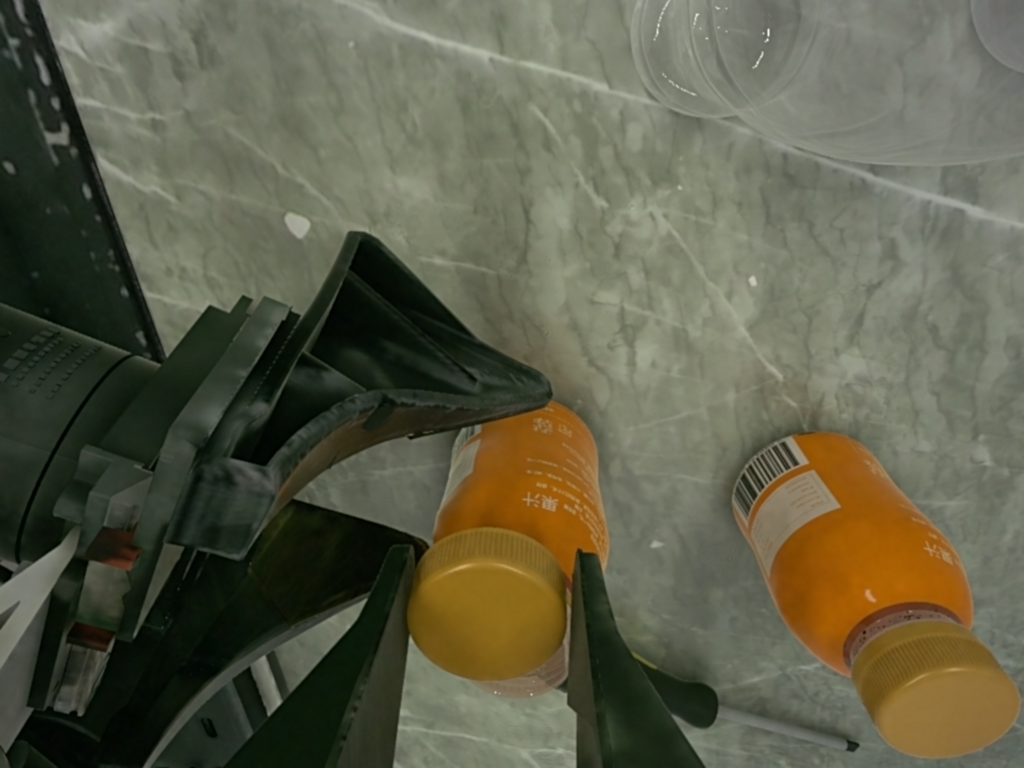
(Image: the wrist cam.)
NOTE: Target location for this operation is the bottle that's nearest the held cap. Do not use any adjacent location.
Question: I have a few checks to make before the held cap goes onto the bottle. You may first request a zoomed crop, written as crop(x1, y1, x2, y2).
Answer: crop(230, 330, 650, 750)
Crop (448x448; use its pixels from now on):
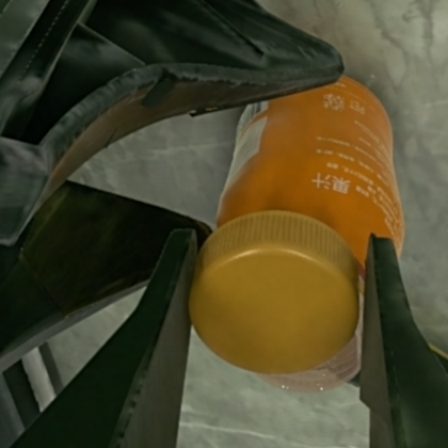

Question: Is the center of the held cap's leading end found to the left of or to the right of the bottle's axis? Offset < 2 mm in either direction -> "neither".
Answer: left

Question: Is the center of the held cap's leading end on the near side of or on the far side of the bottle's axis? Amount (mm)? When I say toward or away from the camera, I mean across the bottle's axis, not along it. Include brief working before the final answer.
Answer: Leading end at [277, 276], bottle at [303, 350]
Gap along the axis ≈ 6.2 mm
Pushed straight on, it lands at [279, 259]
Its miss has a component of 89.1 px to the near side
Scale that way ≈ 2.81 px/mm
Offset = 89.1 / 2.81 = 31.7 mm
Final answer: 31.7 mm to the near side

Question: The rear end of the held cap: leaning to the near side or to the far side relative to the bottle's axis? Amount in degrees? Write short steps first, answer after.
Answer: If it were straight, the held cap would be seen about 43° from end-on
It's seen about 42° from end-on
Its rear end leans 43 - 42 = 1° to the near side, so its leading end points to the far side
Final answer: 1 deg to the near side

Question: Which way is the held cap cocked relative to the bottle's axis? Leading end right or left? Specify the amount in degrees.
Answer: 1 deg left

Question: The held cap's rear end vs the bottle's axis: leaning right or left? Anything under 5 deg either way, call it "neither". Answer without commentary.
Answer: neither
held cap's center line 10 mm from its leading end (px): [274, 307]
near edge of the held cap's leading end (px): [281, 210]
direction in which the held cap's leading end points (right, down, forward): [0.03, -0.41, 0.91]
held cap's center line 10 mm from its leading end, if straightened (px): [273, 307]
